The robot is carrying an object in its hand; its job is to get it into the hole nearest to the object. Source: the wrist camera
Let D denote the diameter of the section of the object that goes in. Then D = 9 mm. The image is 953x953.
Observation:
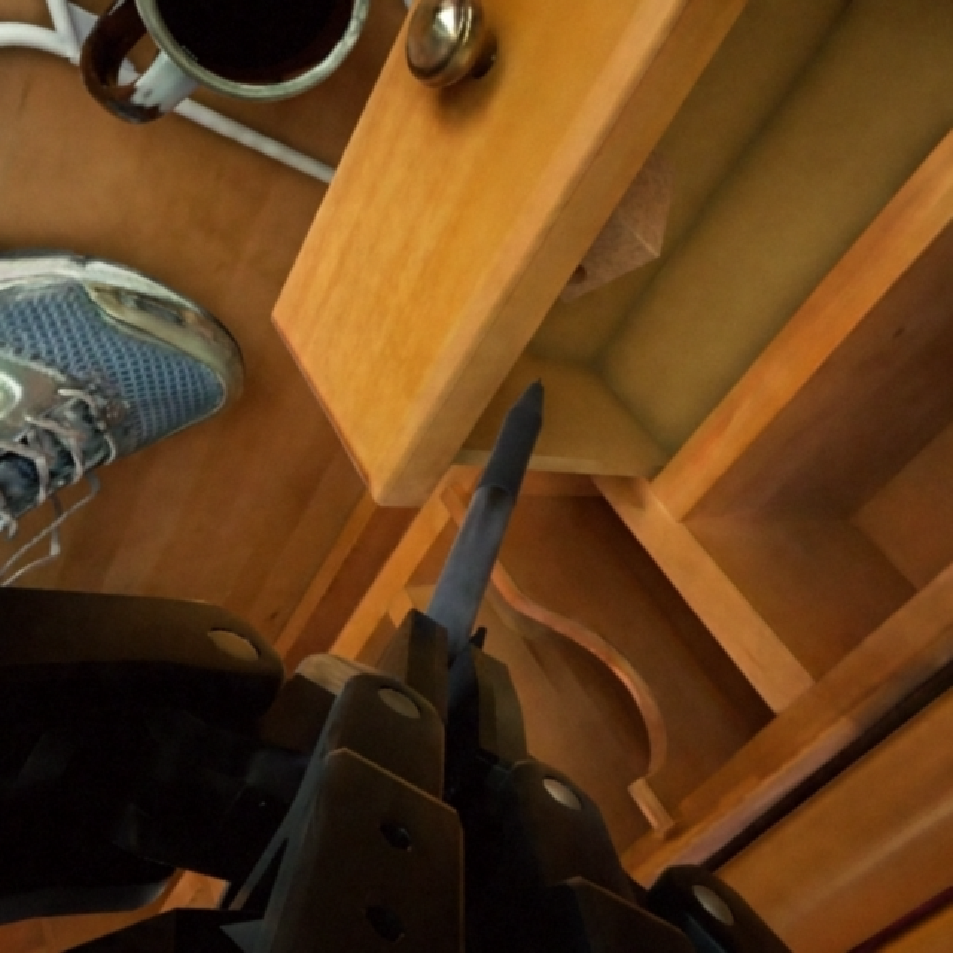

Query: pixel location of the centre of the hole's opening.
(568, 273)
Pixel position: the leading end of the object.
(539, 378)
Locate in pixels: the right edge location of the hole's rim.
(586, 277)
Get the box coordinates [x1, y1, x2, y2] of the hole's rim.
[551, 260, 586, 285]
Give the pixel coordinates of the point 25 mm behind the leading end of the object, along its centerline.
(520, 433)
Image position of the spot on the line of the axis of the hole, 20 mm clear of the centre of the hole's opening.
(553, 330)
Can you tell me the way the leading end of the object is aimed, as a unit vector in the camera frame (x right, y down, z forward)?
[0.23, -0.60, 0.76]
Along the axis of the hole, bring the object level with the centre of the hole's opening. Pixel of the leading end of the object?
(565, 281)
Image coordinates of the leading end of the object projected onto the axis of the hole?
(542, 371)
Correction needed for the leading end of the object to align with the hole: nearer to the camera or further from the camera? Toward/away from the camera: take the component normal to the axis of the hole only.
nearer
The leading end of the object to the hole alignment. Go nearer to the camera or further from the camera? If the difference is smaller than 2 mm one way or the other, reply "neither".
nearer
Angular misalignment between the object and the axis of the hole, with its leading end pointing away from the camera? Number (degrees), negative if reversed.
22
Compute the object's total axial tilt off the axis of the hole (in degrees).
23°
